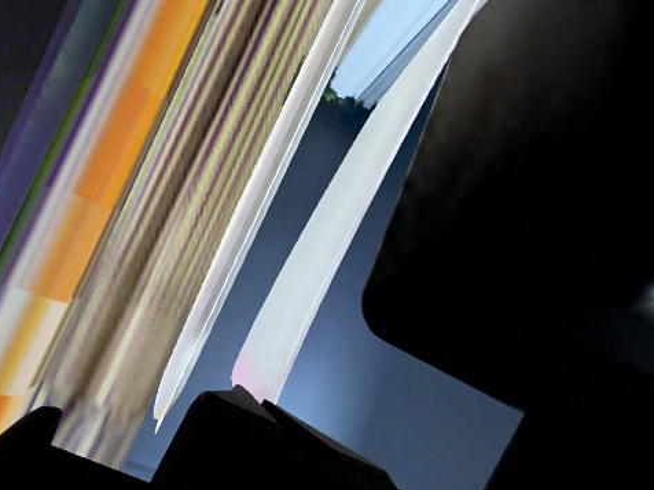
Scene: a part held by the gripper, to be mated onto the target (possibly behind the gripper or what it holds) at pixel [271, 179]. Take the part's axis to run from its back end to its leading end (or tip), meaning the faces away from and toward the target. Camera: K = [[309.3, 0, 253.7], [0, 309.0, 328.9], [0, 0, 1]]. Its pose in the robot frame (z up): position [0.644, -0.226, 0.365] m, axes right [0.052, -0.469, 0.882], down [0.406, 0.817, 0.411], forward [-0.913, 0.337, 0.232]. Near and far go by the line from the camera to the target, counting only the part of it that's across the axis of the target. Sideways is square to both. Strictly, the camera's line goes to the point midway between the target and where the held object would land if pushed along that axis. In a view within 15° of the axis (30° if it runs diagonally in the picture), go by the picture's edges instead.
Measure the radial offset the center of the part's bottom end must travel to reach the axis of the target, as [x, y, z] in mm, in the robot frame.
[16.3, -12.8, 0.0]

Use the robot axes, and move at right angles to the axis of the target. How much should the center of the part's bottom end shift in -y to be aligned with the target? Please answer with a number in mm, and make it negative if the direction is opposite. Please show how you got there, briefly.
Move down in the image ≈ -13.3 mm, along [-0.03, 1.00, 0.00]
Move away from the camera ≈ -15.9 mm, along [-1.00, -0.03, 0.00]
y: -13.3 × 1.0 + -15.9 × -0.03 = -12.8 mm
Answer: 12.8

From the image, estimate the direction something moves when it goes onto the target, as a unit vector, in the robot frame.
[0.00, 0.00, -1.00]

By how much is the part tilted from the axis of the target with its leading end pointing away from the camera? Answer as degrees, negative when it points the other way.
4

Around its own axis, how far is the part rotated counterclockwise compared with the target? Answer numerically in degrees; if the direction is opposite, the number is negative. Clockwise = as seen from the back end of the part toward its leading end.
4

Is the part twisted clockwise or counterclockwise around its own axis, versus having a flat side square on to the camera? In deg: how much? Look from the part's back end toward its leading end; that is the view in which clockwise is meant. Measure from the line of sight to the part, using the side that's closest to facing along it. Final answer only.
14° clockwise

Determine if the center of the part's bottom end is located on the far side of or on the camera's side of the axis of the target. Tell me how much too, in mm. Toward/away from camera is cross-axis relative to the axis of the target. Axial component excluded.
Unclear from this view: somewhere between 5.0 mm to the camera's side and 23.0 mm to the far side. A closer look or another angle would help.
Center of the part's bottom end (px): (310, 237)
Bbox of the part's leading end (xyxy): [233, 19, 441, 365]
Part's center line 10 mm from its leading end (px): (326, 246)
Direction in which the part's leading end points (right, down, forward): [-0.88, -0.44, -0.17]
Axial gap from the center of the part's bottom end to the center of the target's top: 32.3 mm
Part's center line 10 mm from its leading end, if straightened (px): (326, 246)
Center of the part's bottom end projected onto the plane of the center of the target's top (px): (255, 205)
